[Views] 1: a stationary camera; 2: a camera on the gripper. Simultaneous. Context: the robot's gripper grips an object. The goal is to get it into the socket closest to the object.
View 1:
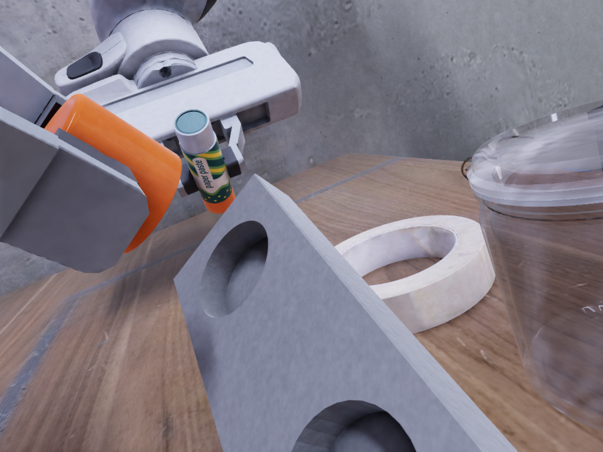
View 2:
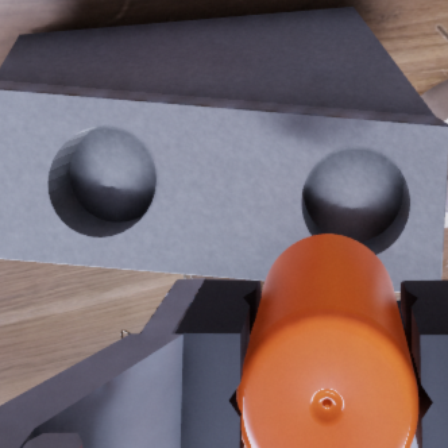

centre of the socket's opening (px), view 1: (232, 267)
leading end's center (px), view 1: (146, 202)
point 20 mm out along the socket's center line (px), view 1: (174, 238)
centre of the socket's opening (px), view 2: (355, 202)
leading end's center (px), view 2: (328, 302)
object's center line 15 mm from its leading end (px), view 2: (327, 358)
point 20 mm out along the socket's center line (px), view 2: (362, 232)
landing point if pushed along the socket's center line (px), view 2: (326, 228)
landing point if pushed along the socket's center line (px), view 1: (255, 260)
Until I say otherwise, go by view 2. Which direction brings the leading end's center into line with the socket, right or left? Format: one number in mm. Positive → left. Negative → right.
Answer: -9
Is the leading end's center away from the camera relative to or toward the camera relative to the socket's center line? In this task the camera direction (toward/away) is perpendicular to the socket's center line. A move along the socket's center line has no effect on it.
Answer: away
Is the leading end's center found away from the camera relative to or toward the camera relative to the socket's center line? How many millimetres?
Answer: 6 mm away
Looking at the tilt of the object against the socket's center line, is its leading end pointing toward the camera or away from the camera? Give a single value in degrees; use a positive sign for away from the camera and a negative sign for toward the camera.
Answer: -1
